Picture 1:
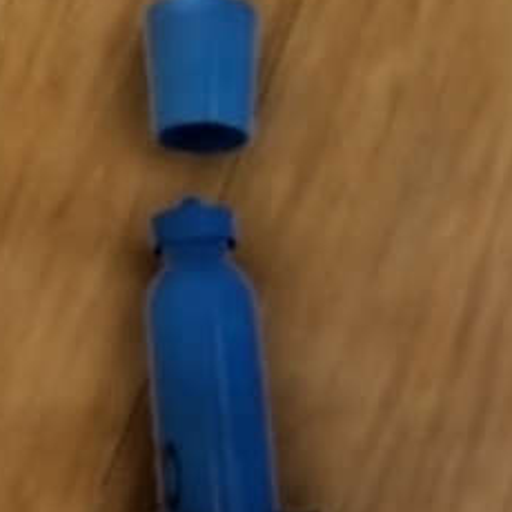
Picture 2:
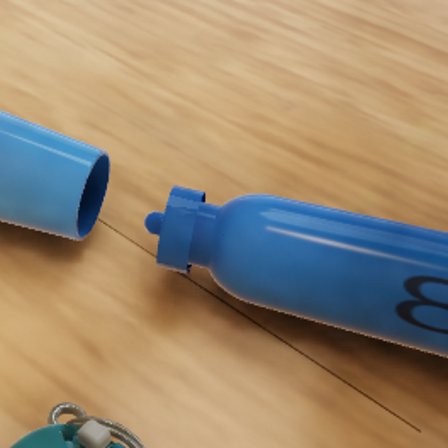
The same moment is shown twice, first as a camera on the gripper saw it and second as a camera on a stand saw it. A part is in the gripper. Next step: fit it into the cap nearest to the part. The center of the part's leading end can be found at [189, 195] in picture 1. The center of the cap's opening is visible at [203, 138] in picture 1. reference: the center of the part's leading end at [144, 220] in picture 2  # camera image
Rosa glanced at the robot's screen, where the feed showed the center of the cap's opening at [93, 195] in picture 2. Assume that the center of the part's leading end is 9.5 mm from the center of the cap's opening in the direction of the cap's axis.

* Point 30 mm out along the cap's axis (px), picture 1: [203, 326]
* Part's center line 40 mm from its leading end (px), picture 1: [214, 455]
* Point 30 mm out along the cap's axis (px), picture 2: [276, 253]
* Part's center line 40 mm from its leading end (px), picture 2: [411, 285]
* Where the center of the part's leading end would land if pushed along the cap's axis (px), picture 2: [88, 202]
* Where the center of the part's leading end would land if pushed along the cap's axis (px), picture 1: [189, 137]
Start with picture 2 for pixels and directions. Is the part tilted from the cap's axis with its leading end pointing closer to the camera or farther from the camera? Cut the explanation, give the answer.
Closer
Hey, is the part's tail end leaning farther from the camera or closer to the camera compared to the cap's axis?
Farther
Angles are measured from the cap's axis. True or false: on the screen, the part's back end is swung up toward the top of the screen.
True
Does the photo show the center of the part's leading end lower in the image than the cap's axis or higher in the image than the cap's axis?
Lower
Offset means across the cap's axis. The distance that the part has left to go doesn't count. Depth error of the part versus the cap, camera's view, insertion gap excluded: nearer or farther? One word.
nearer
